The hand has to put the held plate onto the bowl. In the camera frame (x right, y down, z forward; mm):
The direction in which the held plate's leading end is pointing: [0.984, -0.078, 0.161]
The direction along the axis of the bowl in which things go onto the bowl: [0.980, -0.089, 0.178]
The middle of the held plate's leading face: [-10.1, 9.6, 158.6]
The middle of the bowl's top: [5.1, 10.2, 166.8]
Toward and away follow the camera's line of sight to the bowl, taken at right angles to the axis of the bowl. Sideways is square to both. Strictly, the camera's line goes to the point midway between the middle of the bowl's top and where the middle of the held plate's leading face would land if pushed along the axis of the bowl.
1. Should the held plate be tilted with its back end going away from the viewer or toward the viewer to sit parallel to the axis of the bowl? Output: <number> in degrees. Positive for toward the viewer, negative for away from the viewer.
1
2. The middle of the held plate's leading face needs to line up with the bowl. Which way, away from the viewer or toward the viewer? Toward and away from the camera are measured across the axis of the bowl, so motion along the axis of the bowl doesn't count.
away
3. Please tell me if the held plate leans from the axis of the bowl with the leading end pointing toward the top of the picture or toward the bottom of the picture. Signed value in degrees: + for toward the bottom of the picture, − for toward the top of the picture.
1
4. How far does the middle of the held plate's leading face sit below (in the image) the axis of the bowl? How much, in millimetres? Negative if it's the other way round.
-1.7
